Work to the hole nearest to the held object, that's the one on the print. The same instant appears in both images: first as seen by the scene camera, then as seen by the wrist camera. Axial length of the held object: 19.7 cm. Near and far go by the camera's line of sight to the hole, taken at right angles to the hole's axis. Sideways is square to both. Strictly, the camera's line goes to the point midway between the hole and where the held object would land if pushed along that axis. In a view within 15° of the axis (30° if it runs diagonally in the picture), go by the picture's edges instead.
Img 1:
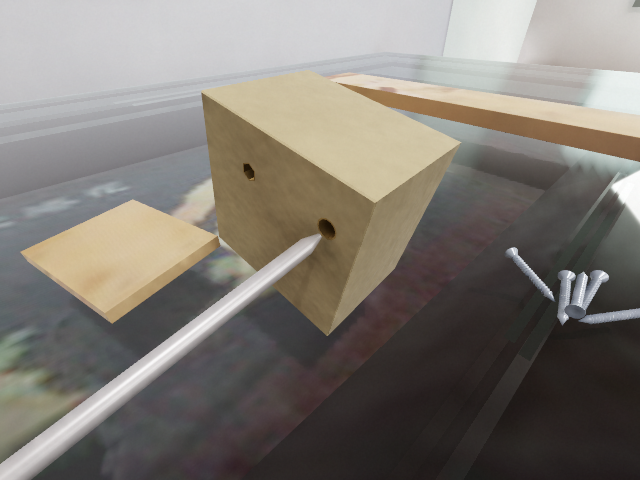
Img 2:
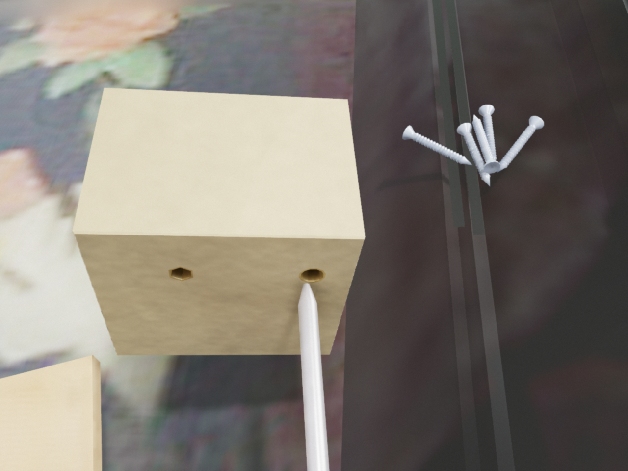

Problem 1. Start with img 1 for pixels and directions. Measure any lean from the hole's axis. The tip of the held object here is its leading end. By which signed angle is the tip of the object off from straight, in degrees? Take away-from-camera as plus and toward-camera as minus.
-3°

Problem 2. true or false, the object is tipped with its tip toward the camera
true

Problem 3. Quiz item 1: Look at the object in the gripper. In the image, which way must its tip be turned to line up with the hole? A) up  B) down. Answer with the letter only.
B

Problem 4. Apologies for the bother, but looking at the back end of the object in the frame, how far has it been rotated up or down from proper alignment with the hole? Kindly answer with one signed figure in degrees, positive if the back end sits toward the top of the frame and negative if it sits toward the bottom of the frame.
-3°

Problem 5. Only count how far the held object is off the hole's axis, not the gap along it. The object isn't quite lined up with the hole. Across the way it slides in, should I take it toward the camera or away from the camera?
toward
